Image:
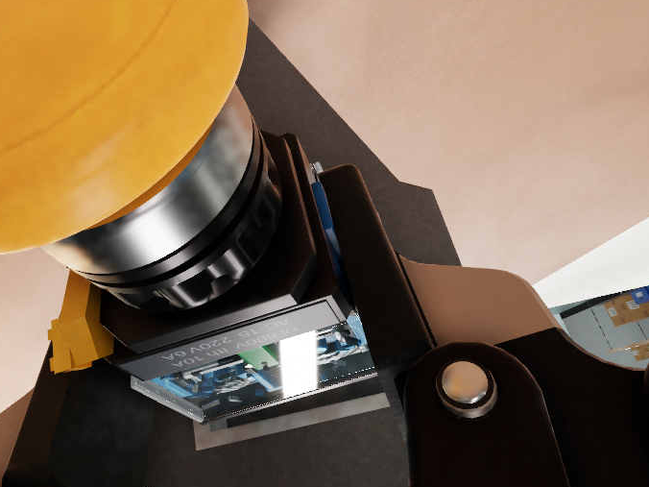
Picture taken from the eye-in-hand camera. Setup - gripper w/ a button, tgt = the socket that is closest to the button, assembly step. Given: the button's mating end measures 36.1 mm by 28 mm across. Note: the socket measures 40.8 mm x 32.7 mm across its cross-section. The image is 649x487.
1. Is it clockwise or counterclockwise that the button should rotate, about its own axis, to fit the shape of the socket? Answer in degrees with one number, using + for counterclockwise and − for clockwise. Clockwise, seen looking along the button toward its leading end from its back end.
-1

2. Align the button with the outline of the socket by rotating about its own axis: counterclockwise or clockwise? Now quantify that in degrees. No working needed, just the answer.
clockwise, 1°

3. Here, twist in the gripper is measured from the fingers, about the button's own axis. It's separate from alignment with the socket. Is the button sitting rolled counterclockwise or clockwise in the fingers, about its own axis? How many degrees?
clockwise, 1°

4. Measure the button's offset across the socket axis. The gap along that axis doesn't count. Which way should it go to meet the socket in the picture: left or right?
Right

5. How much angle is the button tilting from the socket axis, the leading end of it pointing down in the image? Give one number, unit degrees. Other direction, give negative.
10

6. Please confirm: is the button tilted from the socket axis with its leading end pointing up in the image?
no

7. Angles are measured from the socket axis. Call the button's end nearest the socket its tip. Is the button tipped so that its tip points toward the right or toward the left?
Its tip points toward the right.

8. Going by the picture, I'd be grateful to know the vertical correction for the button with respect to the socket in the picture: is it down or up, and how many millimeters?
Up, 1.5 mm

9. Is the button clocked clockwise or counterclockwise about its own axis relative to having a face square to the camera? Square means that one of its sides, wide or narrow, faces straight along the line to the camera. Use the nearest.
clockwise

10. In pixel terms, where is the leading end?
[282, 322]

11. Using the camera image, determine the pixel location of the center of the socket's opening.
[295, 320]

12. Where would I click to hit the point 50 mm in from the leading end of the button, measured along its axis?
[163, 185]

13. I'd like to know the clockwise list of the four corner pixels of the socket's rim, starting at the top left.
[189, 265], [367, 225], [417, 384], [210, 432]

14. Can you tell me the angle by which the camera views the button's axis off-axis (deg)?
26°

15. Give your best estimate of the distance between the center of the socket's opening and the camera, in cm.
11.8 cm

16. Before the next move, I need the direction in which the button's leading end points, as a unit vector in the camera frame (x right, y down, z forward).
[0.33, 0.61, 0.72]

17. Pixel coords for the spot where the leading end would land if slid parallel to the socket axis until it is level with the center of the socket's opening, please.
[285, 329]

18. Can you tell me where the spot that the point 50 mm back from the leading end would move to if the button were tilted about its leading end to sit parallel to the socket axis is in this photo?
[251, 245]
